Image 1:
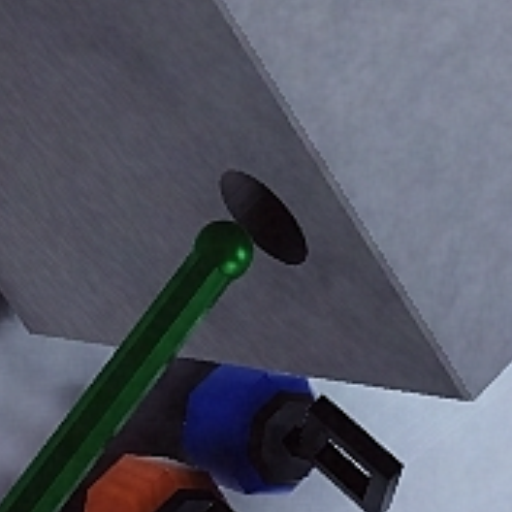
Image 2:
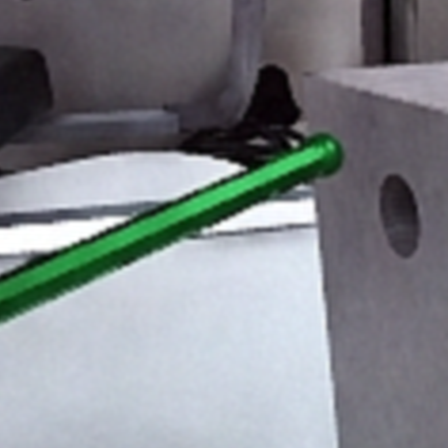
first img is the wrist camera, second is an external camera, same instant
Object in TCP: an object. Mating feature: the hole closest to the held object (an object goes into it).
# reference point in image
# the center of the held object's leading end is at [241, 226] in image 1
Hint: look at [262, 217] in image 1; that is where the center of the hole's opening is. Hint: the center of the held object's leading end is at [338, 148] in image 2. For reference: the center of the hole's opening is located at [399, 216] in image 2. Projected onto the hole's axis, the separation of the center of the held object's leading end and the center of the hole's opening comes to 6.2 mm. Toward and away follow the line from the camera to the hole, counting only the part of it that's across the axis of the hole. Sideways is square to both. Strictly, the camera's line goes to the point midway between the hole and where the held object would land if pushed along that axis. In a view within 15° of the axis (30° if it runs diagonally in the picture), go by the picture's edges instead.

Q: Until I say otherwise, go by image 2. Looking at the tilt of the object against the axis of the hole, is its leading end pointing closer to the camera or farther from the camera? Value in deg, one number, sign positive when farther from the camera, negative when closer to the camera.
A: 13
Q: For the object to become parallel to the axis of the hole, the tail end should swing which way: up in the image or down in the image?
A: up
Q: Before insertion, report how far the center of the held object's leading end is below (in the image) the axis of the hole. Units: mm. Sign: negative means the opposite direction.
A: -9.5
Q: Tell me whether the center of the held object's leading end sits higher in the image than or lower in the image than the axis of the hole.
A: higher
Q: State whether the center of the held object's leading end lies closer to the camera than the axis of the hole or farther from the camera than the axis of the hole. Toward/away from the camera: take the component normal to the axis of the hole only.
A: farther
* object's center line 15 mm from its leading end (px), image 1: [135, 367]
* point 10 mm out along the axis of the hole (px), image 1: [186, 286]
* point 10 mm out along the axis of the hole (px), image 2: [331, 227]
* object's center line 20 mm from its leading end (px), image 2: [214, 203]
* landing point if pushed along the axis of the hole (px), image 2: [380, 143]
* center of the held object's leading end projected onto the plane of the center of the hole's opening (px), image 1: [290, 182]
